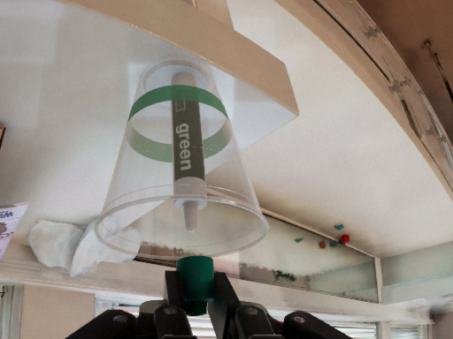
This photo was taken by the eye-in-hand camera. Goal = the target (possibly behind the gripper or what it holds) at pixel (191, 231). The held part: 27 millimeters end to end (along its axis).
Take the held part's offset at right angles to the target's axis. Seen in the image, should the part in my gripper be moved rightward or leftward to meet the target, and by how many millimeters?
Leftward, 1.3 mm
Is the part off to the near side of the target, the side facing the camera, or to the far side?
near
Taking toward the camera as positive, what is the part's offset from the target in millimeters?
2.7 mm
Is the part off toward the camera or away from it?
toward
